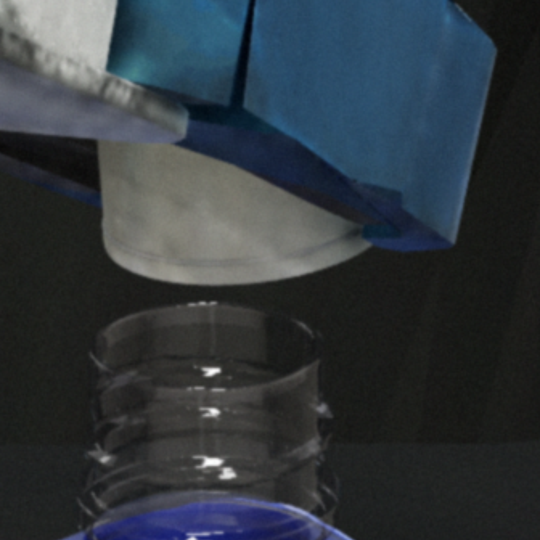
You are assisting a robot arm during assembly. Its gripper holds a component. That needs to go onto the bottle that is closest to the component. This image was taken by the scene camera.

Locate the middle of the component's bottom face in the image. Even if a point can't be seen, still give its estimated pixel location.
(248, 228)
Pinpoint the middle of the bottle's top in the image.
(206, 342)
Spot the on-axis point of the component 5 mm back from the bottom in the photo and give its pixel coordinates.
(244, 195)
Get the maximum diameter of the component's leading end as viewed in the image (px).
288 px
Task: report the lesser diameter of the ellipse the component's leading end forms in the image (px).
107 px
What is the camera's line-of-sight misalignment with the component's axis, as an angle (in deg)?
68°
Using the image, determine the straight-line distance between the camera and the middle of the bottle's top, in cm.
49.9 cm
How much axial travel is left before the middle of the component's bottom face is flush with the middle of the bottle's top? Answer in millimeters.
15.7 mm
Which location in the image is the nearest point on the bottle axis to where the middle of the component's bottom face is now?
(205, 239)
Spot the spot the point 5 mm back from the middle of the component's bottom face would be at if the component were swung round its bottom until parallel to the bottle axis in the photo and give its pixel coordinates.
(247, 195)
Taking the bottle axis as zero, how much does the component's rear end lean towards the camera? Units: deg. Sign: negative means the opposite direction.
1
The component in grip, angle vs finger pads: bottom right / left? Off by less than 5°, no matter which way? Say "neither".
neither
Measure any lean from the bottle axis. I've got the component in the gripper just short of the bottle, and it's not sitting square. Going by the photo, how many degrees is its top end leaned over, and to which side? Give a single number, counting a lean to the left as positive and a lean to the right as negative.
5°
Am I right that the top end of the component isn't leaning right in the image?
Yes
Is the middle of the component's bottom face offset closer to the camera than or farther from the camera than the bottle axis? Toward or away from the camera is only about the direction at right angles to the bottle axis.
farther
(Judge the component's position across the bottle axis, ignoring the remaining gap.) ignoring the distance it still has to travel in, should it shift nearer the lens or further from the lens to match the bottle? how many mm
nearer the lens, 4.1 mm
